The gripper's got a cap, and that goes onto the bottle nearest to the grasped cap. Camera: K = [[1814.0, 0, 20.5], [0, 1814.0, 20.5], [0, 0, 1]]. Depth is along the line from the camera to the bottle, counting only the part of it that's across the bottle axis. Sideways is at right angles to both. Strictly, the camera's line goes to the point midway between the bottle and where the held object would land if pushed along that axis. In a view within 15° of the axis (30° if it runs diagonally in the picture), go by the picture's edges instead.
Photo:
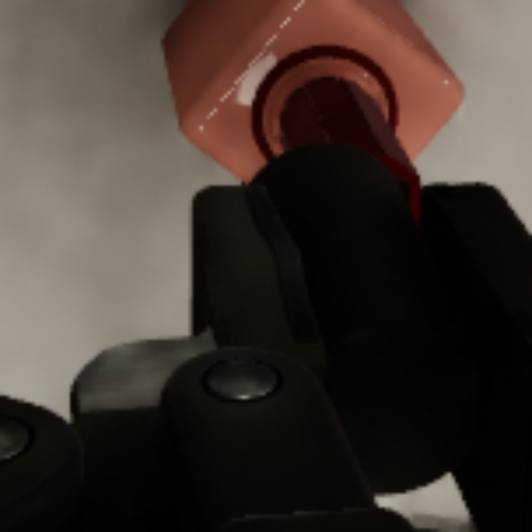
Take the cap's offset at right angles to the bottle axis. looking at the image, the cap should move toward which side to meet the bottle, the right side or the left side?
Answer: the right side
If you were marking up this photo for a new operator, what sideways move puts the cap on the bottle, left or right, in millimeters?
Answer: Right, 4.8 mm
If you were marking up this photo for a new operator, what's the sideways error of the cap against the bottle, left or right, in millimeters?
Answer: Left, 4.8 mm
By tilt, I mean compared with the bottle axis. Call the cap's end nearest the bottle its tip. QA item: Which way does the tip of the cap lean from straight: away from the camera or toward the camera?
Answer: The tip leans 6.8° toward the camera.
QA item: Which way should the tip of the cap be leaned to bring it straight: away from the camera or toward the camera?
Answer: The tip should be leaned 6.8° away from the camera.
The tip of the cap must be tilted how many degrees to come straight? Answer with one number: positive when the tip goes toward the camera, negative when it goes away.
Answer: -6.8°
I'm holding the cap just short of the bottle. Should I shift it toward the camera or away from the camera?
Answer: I should shift it away from the camera.
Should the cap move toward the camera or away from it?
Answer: away
